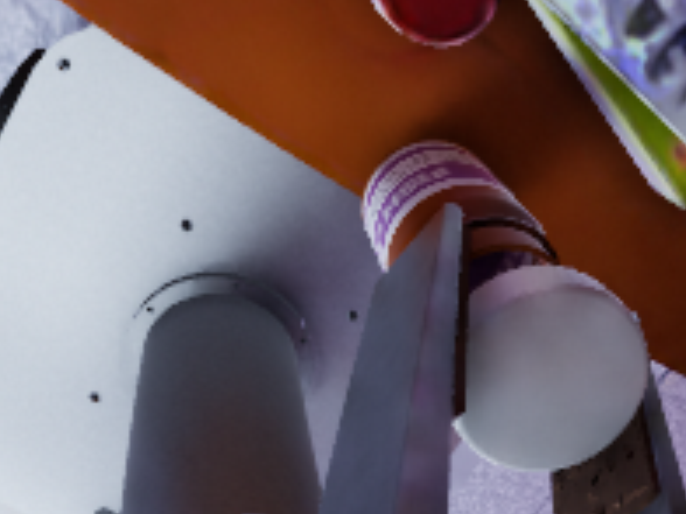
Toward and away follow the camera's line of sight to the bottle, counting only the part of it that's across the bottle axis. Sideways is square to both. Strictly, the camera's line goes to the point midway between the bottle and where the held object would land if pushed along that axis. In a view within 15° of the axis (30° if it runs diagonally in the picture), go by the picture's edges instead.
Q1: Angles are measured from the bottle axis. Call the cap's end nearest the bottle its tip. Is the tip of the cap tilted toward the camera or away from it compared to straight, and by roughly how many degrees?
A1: Away from the camera, 7°

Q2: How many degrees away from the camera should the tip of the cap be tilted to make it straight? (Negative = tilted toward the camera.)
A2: -7°

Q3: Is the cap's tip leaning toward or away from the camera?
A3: It's leaning away from the camera.
